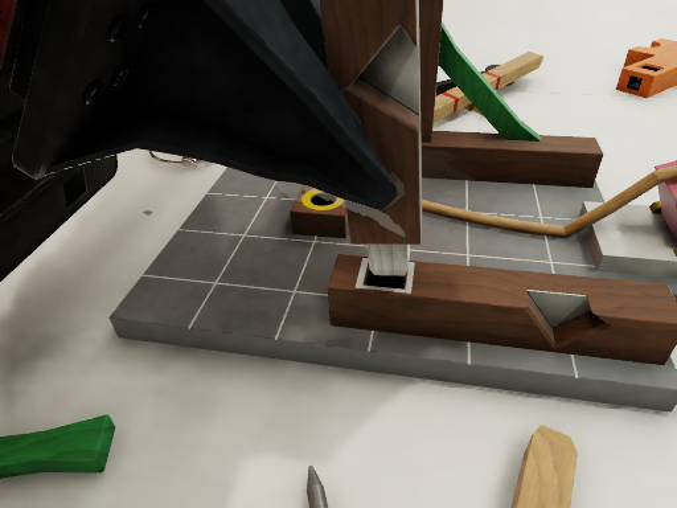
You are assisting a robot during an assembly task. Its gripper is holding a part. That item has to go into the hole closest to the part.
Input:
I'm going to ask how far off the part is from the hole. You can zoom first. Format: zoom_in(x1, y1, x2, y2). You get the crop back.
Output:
zoom_in(300, 180, 460, 340)
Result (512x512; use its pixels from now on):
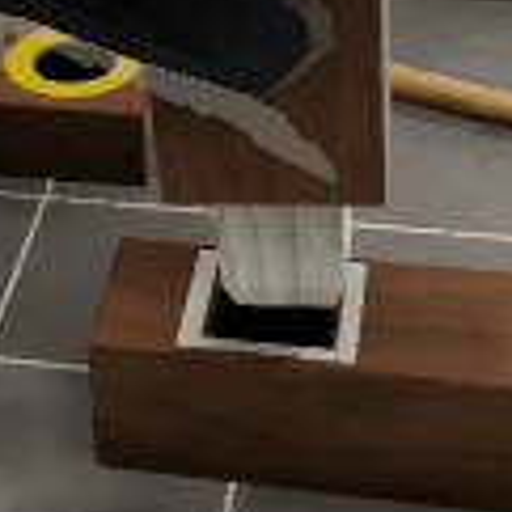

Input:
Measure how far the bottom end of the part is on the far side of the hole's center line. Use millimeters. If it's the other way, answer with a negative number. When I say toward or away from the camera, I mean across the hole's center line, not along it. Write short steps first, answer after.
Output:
Bottom at (289, 281), hole at (273, 303)
Gap along the axis ≈ 6.0 mm
Pushed straight in, it lands at (288, 326)
Its miss has a component of 22.6 px closer to the camera
Scale that way ≈ 6.37 px/mm
Offset = 22.6 / 6.37 = 3.5 mm
So: -3.5

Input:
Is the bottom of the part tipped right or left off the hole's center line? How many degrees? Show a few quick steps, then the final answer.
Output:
Bottom at (289, 281)
20 mm back along its center line: (278, 114)
If it were straight, that would be at (294, 113)
The difference has a component of 16.9 px left
At about 10.94 px/mm, that's 16.9 / 10.94 = 1.5 mm
Its top leans asin(1.5 / 20) = 4° that way, so its bottom points right
So: 4 deg right

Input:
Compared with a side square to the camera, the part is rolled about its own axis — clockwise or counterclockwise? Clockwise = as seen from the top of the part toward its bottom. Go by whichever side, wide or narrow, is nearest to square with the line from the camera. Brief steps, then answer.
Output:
Across its bottom, its midline runs from (236, 280) to (342, 282)
Square to the camera, that would run from (236, 284) to (342, 277)
So it's rolled about 7° clockwise
So: Clockwise

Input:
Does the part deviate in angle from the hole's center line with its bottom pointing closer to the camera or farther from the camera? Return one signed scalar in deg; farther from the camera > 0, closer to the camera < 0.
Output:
0
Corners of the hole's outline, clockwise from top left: (218, 263), (343, 275), (333, 346), (201, 333)
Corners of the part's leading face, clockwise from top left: (241, 253), (345, 255), (340, 310), (232, 308)
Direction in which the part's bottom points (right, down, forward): [0.12, 0.79, 0.61]
